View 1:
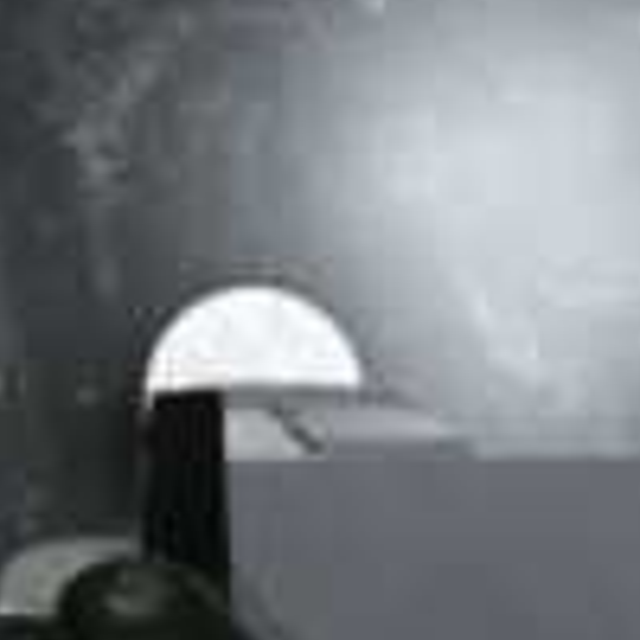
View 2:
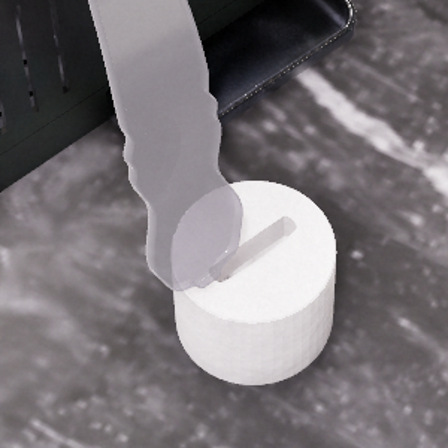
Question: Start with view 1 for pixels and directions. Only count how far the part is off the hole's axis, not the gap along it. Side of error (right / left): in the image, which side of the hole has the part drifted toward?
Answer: Right

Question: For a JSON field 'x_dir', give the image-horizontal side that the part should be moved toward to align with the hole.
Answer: left

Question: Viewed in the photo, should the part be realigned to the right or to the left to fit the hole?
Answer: Left

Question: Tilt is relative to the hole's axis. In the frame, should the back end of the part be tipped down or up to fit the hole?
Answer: up
